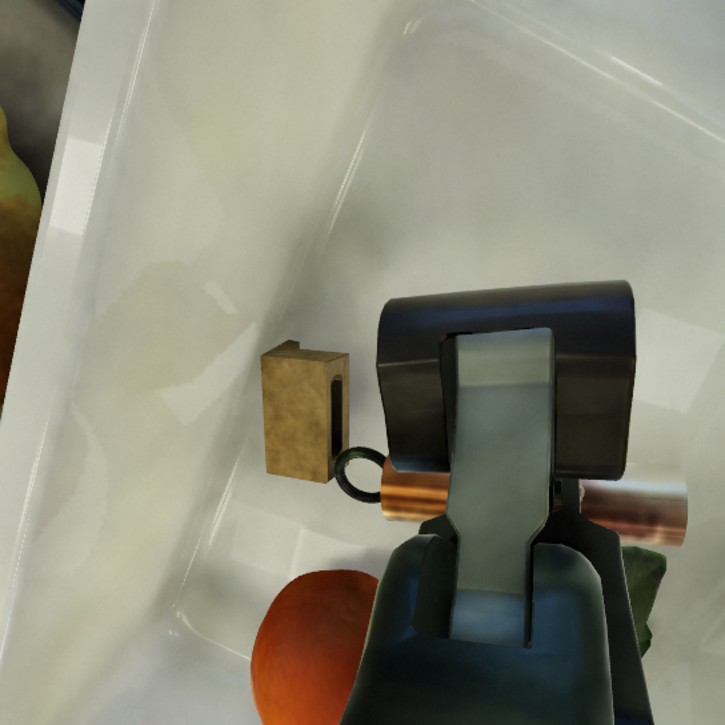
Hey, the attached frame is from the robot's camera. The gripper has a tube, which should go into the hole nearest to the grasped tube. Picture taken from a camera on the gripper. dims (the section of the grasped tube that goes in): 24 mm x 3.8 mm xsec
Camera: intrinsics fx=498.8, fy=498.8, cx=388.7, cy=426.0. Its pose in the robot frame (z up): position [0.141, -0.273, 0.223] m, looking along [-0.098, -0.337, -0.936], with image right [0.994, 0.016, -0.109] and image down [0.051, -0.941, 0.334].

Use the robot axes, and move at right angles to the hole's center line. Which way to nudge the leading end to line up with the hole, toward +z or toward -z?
-z
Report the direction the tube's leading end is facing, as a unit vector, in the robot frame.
[-0.98, -0.09, -0.19]
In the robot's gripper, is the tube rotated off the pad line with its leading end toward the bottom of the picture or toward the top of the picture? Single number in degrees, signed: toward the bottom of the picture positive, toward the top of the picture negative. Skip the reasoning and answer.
-1
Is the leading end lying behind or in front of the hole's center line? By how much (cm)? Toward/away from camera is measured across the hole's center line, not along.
behind, 0.38 cm
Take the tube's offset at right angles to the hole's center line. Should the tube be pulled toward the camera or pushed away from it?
pulled
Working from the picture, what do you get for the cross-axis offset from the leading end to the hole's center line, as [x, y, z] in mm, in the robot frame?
[1.1, 19.8, -4.5]
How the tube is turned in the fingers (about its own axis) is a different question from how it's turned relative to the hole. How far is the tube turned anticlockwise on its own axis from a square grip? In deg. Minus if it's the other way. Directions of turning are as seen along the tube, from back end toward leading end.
+12
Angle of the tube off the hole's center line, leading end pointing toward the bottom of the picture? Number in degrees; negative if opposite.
+5
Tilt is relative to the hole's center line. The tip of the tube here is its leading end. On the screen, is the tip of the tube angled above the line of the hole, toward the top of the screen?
No
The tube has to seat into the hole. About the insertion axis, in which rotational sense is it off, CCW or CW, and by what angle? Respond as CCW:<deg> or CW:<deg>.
CCW:15
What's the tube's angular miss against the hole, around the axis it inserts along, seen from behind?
15 degrees counterclockwise
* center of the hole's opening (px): [336, 417]
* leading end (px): [334, 473]
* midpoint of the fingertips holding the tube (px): [525, 480]
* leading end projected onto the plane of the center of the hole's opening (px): [332, 473]
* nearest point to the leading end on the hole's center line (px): [338, 418]
